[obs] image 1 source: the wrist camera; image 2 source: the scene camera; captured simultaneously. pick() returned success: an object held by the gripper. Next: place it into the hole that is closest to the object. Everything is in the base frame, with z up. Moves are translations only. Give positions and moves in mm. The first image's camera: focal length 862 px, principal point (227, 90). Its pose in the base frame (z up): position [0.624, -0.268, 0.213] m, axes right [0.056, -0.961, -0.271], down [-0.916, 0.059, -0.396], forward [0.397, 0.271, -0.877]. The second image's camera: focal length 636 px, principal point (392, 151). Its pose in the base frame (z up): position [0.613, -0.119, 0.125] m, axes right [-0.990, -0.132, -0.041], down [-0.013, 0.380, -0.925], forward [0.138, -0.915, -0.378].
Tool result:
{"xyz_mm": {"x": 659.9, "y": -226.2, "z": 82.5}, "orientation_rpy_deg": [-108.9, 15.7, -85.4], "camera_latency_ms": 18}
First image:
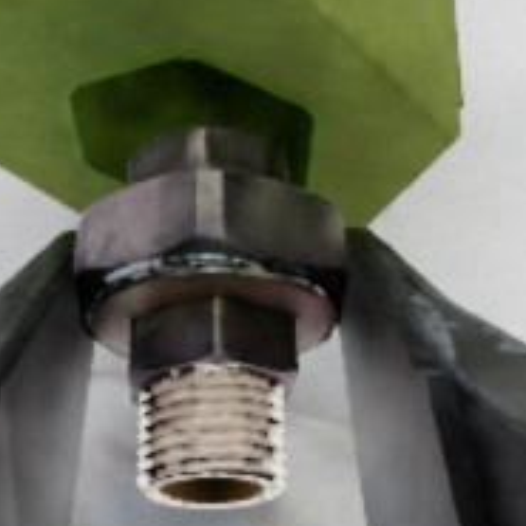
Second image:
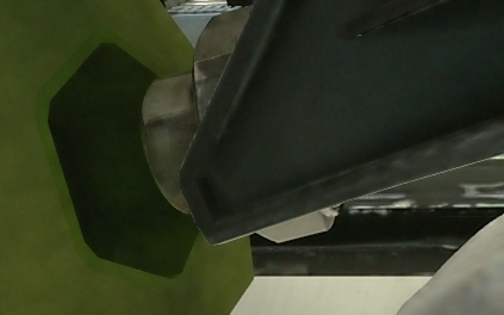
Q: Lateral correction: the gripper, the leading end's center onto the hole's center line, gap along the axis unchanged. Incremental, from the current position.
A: {"x": 0.1, "y": 3.8, "z": 0.4}
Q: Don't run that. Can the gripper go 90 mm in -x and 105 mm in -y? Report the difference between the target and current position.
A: {"x": -90.0, "y": -105.0, "z": 0.0}
